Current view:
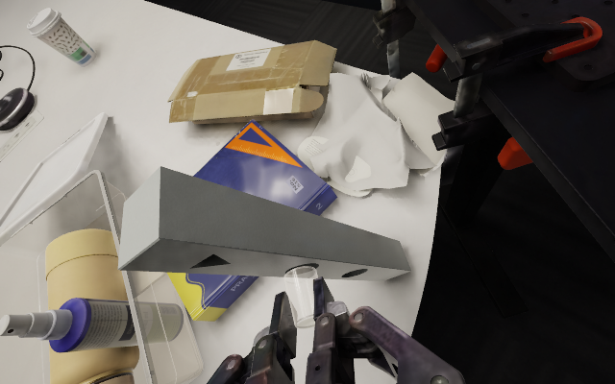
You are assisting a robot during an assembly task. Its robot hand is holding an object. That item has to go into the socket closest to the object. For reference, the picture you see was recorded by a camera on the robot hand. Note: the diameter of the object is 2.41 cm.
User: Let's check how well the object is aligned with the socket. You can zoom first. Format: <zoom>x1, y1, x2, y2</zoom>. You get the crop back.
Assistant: <zoom>260, 240, 360, 340</zoom>
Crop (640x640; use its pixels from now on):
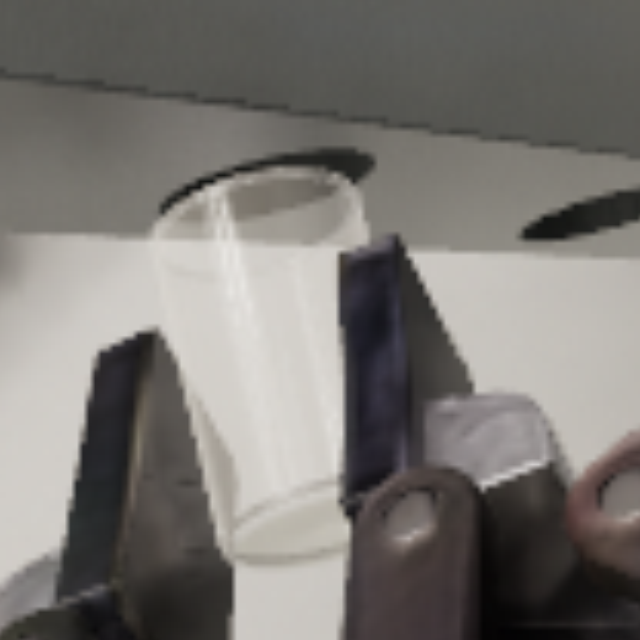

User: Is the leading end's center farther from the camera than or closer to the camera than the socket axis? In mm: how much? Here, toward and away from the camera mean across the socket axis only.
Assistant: Hard to tell from this view: probably between 9.0 mm closer and 3.0 mm farther. I'd look again from closer, or from another side.

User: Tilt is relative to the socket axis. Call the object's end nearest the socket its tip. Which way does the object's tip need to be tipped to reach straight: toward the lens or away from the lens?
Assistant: Toward the lens, by 13.0°.

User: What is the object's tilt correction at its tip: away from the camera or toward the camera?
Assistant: The tip needs 13.0° toward the camera.

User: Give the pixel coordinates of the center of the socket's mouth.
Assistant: [267, 188]

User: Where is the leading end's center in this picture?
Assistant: [255, 222]

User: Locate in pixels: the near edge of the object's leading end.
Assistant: [244, 173]

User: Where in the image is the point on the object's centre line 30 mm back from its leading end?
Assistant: [316, 488]

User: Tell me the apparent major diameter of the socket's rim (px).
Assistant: 222 px

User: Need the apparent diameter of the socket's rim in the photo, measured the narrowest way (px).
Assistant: 55 px

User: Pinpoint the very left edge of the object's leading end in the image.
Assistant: [151, 248]

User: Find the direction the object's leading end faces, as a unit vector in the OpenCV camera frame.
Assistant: [-0.23, -0.72, 0.66]

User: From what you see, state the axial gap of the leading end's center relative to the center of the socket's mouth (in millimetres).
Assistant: 3.4 mm

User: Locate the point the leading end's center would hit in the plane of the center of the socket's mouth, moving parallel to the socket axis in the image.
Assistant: [249, 192]
